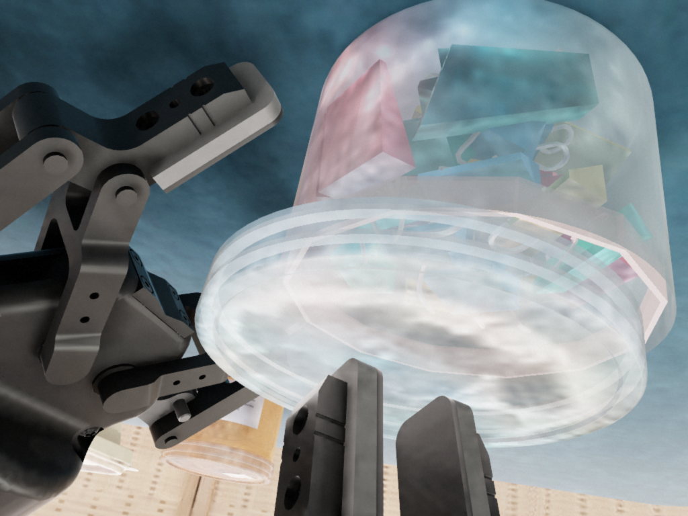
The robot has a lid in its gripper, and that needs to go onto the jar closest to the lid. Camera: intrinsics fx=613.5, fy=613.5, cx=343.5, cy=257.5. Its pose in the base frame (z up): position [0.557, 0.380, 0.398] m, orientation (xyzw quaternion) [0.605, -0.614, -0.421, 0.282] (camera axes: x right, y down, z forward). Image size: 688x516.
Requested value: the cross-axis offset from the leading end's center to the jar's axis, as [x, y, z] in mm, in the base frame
[-6.5, -11.6, 0.0]

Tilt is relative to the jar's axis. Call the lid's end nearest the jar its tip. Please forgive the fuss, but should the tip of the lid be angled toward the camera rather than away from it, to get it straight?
Yes

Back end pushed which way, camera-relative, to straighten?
Away from the camera.

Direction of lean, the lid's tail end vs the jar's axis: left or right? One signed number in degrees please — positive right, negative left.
-0.5

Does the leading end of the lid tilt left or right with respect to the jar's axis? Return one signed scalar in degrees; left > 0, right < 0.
-0.5

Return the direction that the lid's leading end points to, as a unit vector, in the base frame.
[-0.06, -0.01, -1.00]

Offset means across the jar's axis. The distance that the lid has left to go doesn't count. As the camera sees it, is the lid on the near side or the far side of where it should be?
the near side

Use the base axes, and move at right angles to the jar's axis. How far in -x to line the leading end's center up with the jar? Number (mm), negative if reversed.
6.5
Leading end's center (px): (412, 329)
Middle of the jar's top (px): (462, 313)
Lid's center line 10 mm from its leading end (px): (407, 367)
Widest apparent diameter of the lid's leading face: 436 px
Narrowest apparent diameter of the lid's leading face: 203 px
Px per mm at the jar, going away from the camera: 1.7
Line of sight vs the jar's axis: 64.5 degrees
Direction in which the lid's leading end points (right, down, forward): [0.18, -0.83, 0.53]
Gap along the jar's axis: 8.9 mm
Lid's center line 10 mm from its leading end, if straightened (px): (408, 368)
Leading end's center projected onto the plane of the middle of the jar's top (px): (416, 297)
